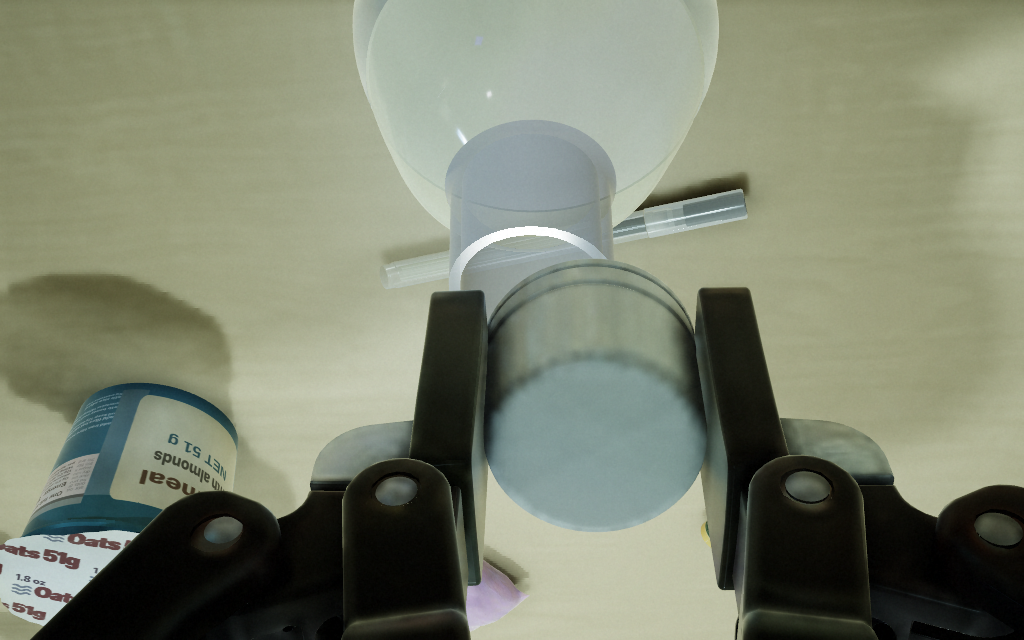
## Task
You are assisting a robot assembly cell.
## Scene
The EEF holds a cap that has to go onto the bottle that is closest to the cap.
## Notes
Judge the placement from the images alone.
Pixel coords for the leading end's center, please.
(587,351)
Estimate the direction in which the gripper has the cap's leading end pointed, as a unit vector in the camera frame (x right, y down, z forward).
[0.04, -0.49, 0.87]
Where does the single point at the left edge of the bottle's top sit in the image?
(448,290)
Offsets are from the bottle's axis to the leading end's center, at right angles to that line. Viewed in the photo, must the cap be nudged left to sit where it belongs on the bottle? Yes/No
Yes
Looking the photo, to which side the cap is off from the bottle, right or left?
Right
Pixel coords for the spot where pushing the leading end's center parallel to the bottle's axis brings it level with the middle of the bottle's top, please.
(586,317)
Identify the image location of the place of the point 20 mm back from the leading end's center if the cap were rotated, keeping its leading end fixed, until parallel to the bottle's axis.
(591,461)
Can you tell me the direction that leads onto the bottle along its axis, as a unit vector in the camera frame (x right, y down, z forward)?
[0.02, -0.73, 0.68]
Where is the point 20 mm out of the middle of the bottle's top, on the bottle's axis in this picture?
(532,393)
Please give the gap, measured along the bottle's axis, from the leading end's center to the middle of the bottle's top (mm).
6.9 mm
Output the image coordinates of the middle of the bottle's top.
(533,288)
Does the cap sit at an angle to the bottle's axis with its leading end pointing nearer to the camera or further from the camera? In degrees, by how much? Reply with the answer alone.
Further, 18°
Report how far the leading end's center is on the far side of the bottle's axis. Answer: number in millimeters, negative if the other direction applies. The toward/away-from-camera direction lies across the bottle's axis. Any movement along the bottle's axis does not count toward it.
+6.3
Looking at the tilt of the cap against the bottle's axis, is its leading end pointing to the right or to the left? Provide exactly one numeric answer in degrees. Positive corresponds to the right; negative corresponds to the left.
0
